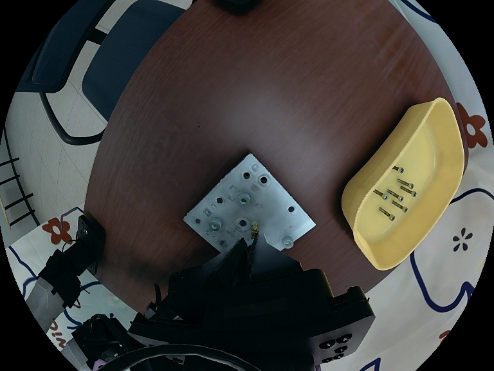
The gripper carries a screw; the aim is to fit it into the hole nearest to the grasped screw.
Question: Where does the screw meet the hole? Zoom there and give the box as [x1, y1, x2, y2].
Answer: [220, 160, 320, 260]
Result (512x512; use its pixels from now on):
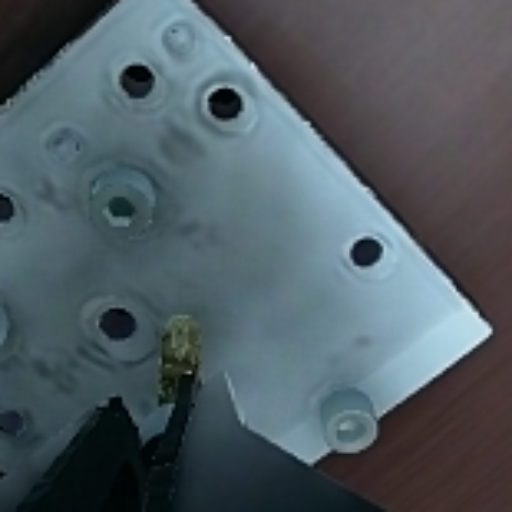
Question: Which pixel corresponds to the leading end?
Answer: x=180, y=328
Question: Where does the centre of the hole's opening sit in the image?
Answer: x=117, y=324
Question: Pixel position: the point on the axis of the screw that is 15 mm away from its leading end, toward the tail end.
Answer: x=180, y=368
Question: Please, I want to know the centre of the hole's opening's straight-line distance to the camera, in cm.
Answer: 19.3 cm
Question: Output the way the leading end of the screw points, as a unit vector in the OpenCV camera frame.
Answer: [0.05, -0.30, 0.95]
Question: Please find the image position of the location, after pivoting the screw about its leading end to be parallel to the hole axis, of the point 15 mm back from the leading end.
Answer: x=179, y=368
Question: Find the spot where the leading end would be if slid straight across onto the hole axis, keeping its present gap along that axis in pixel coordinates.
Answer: x=113, y=347
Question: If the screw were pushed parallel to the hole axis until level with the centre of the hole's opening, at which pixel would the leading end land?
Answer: x=182, y=306
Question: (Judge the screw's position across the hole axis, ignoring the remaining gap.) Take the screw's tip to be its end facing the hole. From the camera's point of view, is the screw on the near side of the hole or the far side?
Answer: The near side.
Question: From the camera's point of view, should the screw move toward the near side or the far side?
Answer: Toward the far side.
